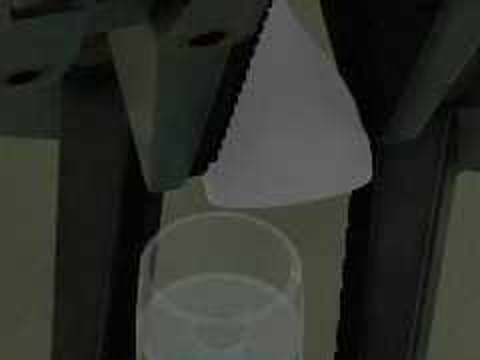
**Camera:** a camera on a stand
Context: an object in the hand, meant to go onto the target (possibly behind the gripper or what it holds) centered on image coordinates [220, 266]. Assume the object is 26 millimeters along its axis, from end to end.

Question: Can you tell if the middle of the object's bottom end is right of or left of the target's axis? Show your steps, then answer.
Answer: Leading end at (290, 188), target at (220, 266)
Gap along the axis ≈ 9.5 mm
Pushed straight on, it lands at (289, 246)
Its miss has a component of 69.3 px right
Scale that way ≈ 8.46 px/mm
Offset = 69.3 / 8.46 = 8.2 mm
Answer: right

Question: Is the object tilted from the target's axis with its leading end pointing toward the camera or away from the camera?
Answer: toward

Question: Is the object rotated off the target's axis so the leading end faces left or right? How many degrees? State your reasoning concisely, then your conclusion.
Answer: Leading end at (290, 188)
10 mm back along its center line: (278, 105)
If it were straight, that would be at (290, 126)
The difference has a component of 12.1 px left
At about 8.62 px/mm, that's 12.1 / 8.62 = 1.4 mm
Its tail end leans asin(1.4 / 10) = 8° that way, so its leading end points right
Answer: 8° right

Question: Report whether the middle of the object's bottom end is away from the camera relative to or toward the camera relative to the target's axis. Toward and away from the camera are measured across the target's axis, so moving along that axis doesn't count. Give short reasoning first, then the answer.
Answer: Leading end at (290, 188), target at (220, 266)
Gap along the axis ≈ 9.5 mm
Pushed straight on, it lands at (289, 246)
Its miss has a component of 20.2 px away from the camera
Scale that way ≈ 5.96 px/mm
Offset = 20.2 / 5.96 = 3.4 mm
Answer: away

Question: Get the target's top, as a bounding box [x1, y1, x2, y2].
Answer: [139, 209, 301, 323]

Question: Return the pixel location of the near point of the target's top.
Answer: (219, 324)

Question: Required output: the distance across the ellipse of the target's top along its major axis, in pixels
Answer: 162

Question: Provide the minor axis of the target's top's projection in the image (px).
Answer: 114

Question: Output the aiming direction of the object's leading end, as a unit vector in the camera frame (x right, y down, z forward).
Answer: [0.14, 0.97, 0.21]

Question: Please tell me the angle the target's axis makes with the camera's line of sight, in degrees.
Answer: 45

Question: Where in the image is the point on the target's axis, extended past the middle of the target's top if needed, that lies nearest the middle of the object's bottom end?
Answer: (220, 208)

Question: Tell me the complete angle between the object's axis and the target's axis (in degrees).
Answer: 34
